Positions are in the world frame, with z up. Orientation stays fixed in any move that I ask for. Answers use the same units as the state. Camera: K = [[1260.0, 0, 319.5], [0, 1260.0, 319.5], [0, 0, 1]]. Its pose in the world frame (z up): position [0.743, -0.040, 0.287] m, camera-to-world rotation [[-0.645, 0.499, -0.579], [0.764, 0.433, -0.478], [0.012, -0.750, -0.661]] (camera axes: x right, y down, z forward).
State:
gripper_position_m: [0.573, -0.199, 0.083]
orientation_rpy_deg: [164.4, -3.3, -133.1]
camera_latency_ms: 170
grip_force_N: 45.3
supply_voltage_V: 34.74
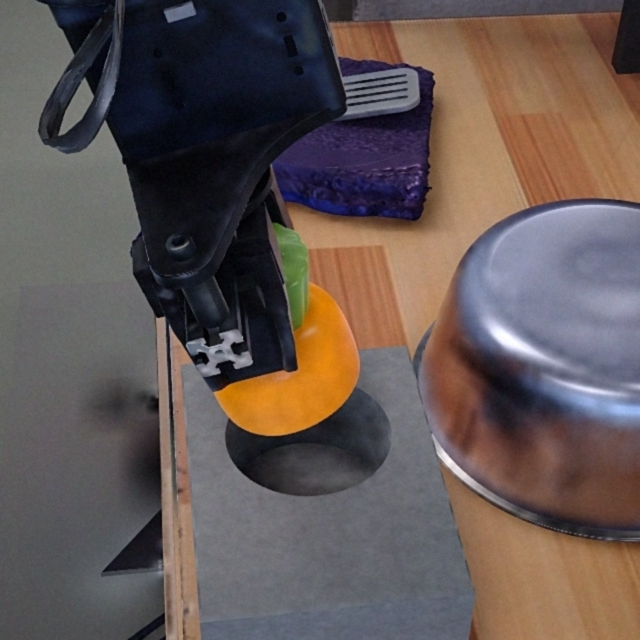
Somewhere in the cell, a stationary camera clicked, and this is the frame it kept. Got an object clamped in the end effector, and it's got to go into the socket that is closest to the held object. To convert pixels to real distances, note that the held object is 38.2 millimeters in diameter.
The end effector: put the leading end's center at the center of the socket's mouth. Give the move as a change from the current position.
[0.001, 0.007, -0.014]
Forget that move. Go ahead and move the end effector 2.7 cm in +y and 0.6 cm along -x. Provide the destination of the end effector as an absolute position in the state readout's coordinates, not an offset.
[0.567, -0.172, 0.083]
